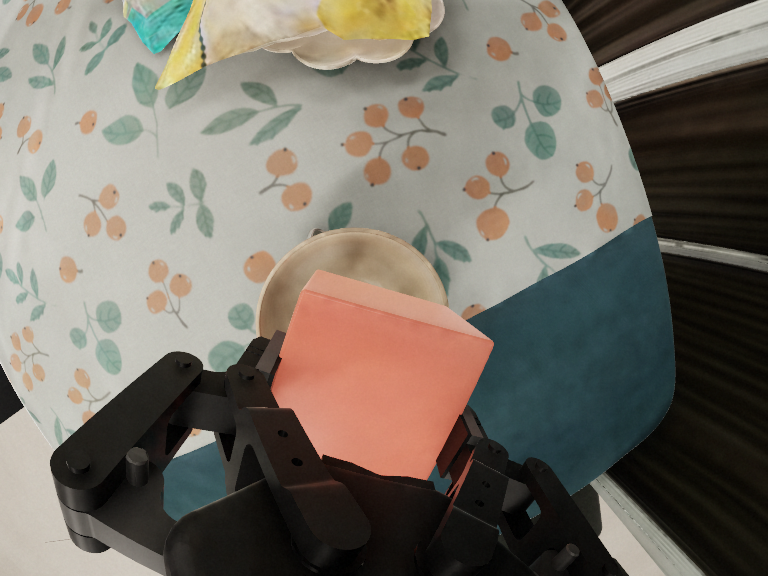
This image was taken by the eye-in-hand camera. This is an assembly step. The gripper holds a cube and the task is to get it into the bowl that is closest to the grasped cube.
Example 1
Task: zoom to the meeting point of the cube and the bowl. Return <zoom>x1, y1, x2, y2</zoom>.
<zoom>240, 170, 580, 510</zoom>
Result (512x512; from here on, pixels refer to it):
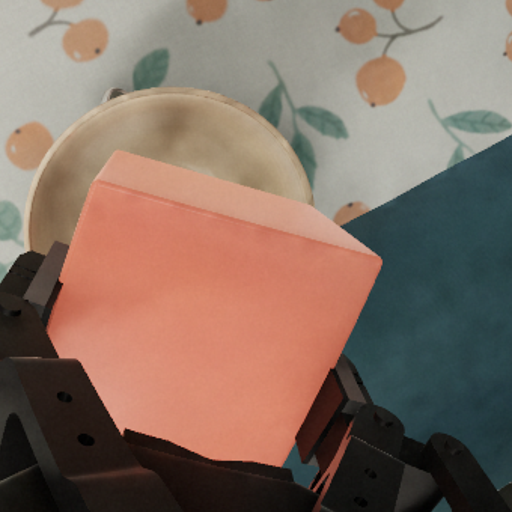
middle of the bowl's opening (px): (172, 239)
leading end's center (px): (178, 274)
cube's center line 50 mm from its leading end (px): (186, 333)
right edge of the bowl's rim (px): (311, 215)
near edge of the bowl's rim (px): (149, 94)
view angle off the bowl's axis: 17°
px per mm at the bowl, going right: 2.6
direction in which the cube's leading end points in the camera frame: [-0.11, -0.15, 0.98]
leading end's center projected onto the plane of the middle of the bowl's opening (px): (175, 253)

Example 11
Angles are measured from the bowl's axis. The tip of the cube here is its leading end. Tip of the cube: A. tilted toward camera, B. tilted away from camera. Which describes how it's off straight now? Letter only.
B

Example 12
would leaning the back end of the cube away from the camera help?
yes

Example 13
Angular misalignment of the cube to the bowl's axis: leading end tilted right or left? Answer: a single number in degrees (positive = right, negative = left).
1

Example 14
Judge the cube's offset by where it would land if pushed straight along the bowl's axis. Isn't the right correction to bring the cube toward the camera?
Yes

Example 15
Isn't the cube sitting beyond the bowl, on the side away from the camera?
Yes
